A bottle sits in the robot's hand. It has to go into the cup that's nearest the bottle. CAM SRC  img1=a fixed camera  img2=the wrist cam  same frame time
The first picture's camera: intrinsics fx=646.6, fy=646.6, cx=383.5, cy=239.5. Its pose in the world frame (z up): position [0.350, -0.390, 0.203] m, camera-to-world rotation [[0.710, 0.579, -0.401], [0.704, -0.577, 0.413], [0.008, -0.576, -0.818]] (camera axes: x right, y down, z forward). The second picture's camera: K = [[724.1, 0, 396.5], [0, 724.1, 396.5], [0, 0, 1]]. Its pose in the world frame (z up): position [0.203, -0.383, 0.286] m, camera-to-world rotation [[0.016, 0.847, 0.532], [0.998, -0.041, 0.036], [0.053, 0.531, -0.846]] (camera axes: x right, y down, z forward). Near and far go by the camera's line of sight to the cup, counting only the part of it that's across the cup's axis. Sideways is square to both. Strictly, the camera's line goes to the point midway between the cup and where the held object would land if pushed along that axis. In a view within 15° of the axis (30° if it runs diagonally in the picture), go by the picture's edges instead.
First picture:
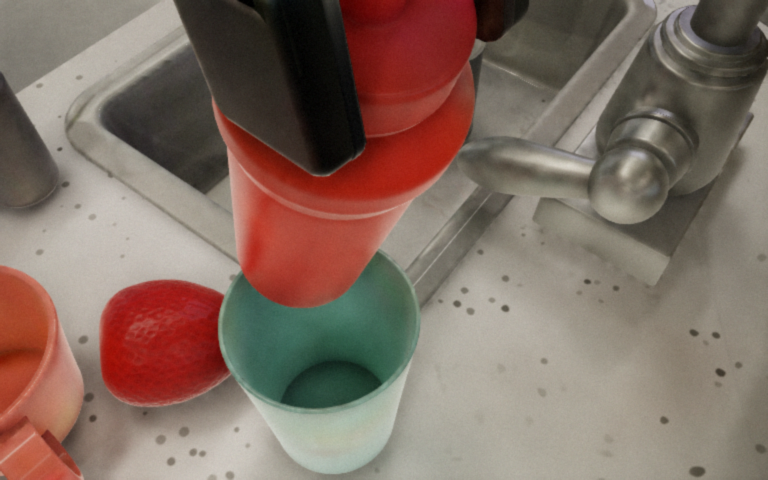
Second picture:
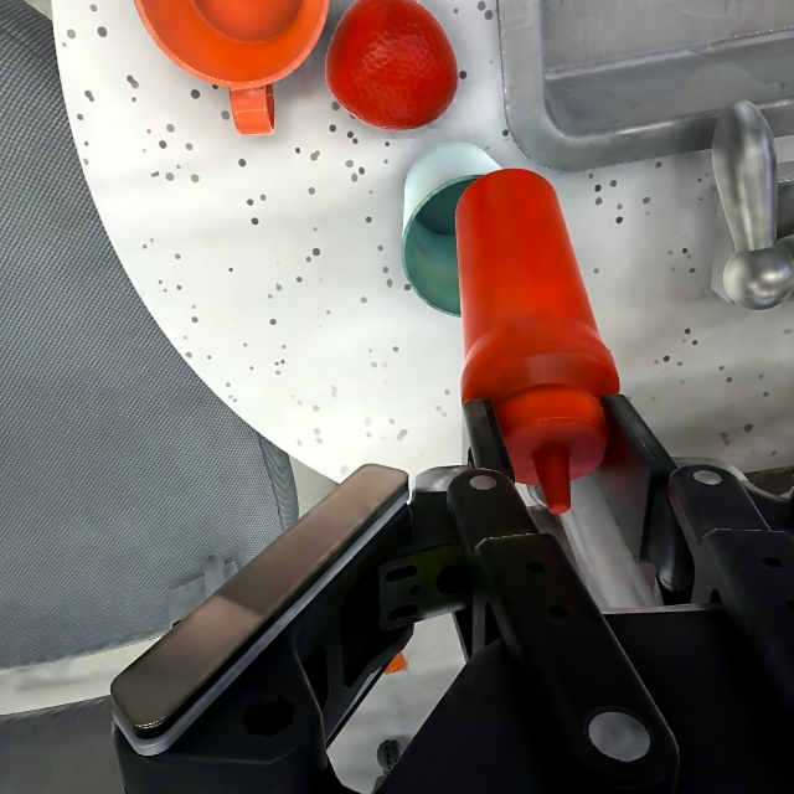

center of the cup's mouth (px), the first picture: (319, 315)
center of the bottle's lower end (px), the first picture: (301, 247)
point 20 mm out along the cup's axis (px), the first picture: (312, 270)
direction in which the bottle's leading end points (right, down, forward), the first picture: [-0.21, 0.34, 0.92]
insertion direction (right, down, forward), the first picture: [-0.01, 0.58, 0.82]
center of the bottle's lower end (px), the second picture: (506, 210)
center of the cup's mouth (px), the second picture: (476, 250)
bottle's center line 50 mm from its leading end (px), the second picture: (527, 328)
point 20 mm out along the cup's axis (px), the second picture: (486, 274)
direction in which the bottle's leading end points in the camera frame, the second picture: [-0.01, -0.77, 0.63]
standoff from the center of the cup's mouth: 5.5 mm
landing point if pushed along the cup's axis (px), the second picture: (502, 204)
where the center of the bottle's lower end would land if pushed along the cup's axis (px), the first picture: (303, 260)
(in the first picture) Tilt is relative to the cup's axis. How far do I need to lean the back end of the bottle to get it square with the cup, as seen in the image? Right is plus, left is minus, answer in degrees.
-8°
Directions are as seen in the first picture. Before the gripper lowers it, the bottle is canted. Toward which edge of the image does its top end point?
Right
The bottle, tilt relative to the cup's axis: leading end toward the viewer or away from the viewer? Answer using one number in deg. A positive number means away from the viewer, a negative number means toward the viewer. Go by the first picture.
17
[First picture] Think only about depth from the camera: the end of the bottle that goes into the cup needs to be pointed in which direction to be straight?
Toward the camera
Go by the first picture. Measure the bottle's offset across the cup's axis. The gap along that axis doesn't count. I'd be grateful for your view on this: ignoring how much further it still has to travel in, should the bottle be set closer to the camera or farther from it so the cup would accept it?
closer
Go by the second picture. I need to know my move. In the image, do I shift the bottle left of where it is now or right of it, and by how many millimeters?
Left of it, 13.5 mm
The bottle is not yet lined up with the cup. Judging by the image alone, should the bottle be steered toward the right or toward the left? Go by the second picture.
Toward the left
